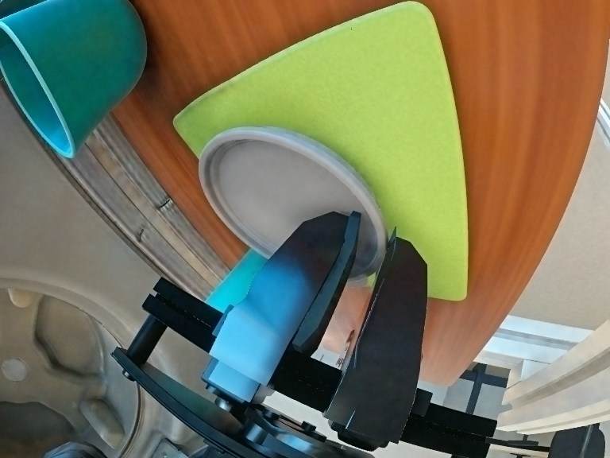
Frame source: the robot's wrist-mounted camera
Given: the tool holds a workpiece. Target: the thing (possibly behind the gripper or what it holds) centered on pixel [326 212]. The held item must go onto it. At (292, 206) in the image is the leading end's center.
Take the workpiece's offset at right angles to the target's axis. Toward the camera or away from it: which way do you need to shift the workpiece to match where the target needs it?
Away
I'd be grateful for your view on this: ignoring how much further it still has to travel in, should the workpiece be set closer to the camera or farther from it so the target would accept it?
farther
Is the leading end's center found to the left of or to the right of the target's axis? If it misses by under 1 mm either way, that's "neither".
Left
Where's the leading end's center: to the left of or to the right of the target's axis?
Left
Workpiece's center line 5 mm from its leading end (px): (285, 218)
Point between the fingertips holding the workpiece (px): (374, 244)
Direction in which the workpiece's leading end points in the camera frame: [0.44, -0.74, 0.51]
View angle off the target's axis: 55°
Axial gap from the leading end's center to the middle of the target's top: 9 mm
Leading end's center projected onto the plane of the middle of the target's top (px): (305, 187)
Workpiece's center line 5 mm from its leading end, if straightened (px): (285, 218)
